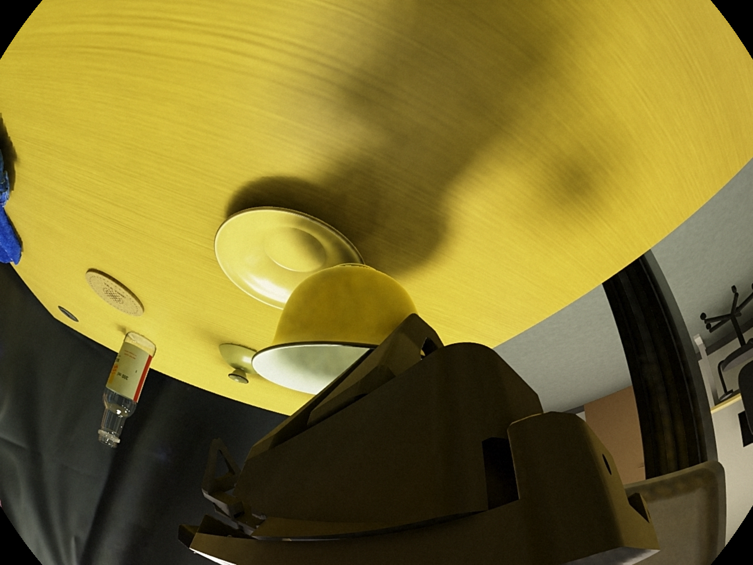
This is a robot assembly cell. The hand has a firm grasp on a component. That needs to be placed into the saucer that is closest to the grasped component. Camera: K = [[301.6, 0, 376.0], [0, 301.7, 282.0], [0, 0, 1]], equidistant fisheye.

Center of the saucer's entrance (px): [286, 271]
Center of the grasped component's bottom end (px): [353, 280]
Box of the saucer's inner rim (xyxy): [216, 212, 363, 312]
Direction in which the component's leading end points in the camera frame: [0.01, -0.83, 0.55]
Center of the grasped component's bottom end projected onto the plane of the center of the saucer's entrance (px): [354, 275]
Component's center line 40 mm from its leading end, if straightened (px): [342, 346]
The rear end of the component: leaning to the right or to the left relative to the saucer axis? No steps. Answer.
Right
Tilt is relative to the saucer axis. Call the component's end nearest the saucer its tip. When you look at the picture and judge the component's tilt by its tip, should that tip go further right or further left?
The tip should go further right.
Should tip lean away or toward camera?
away
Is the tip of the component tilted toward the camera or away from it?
toward
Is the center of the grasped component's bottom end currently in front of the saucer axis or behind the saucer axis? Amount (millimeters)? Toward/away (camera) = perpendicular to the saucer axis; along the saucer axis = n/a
In front, 13.7 mm
